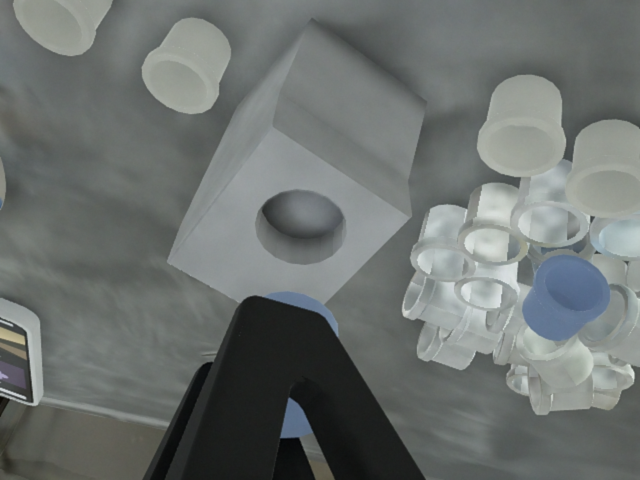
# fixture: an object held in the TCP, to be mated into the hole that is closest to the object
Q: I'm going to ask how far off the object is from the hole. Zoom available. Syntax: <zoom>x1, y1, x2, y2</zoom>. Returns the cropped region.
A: <zoom>160, 100, 470, 410</zoom>
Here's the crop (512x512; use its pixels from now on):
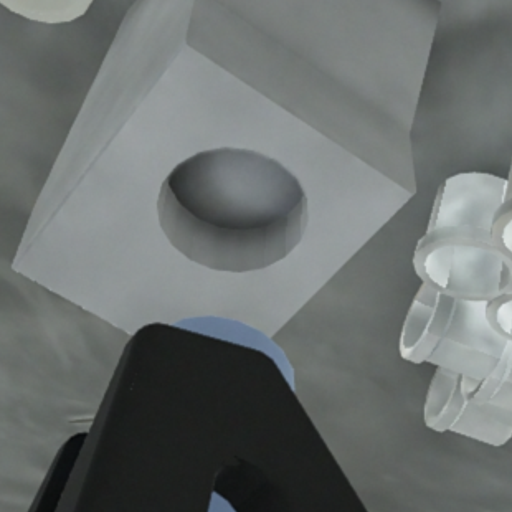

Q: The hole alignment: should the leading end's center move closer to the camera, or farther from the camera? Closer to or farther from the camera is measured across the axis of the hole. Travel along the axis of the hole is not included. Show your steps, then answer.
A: Leading end at [219, 373], hole at [232, 212]
Gap along the axis ≈ 35.4 mm
Pushed straight in, it lands at [239, 191]
Its miss has a component of 21.7 px closer to the camera
Scale that way ≈ 6.11 px/mm
Offset = 21.7 / 6.11 = 3.6 mm
So: farther

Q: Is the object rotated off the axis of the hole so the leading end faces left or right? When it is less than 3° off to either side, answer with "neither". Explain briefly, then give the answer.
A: Leading end at [219, 373]
10 mm back along its center line: [200, 440]
If it were straight, that would be at [211, 441]
The difference has a component of 11.0 px left
At about 9.92 px/mm, that's 11.0 / 9.92 = 1.1 mm
Its back end leans asin(1.1 / 10) = 6° that way, so its leading end points right
So: right
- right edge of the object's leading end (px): [295, 388]
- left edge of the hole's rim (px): [156, 203]
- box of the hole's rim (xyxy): [156, 148, 308, 271]
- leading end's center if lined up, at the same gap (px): [210, 396]
